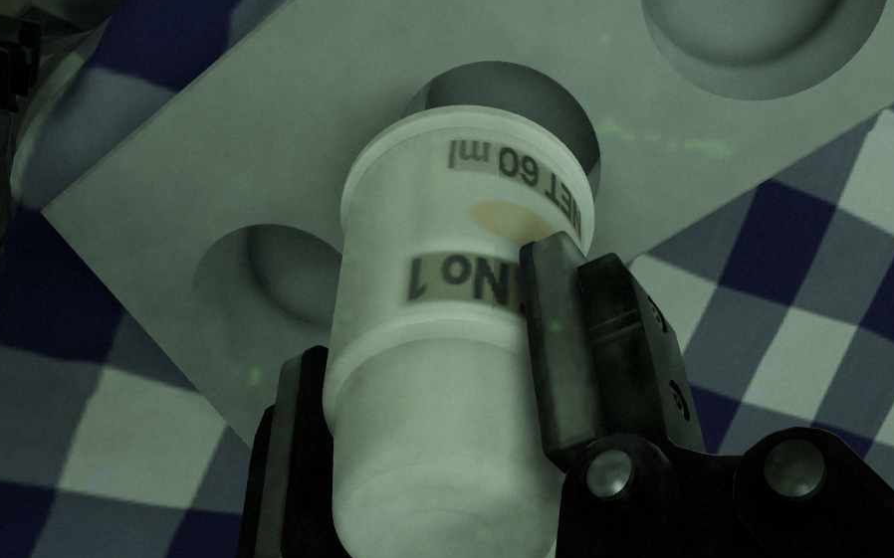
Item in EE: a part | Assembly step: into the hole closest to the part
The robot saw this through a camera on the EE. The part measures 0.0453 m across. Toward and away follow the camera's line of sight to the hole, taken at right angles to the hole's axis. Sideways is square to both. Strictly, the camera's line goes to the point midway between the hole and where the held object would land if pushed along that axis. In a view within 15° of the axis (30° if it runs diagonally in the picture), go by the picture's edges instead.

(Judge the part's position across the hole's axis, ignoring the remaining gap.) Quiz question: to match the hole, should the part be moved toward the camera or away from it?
Away from it
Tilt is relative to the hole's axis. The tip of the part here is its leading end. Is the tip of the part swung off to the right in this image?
No.
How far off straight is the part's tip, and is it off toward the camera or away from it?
11°, toward the camera
